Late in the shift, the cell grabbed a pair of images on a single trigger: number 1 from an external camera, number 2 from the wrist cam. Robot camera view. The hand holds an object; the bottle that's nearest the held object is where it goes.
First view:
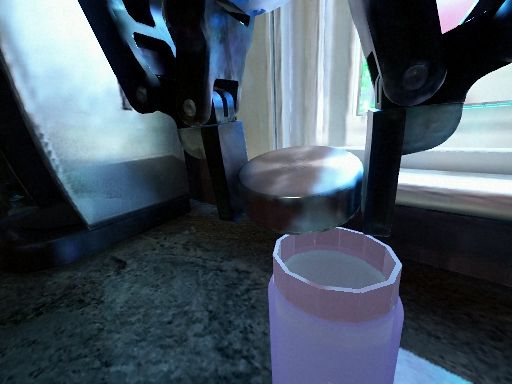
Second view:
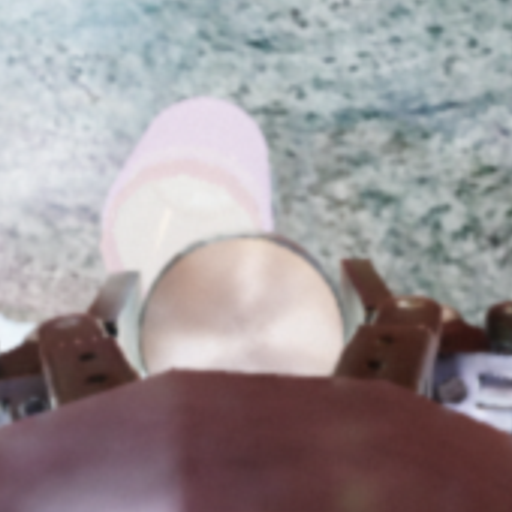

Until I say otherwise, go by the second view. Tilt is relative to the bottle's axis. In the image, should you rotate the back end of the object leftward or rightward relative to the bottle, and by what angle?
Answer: Rightward, 2°
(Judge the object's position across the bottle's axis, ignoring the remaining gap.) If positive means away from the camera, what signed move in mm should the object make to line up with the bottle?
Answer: -11.8 mm
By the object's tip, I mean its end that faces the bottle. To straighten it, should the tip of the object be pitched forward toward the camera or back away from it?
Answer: The tip should be pitched forward toward the camera.
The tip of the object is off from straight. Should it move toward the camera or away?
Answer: toward
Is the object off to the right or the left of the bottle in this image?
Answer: The right
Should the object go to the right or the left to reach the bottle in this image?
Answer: The left
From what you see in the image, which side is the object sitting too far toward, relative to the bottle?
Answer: The right
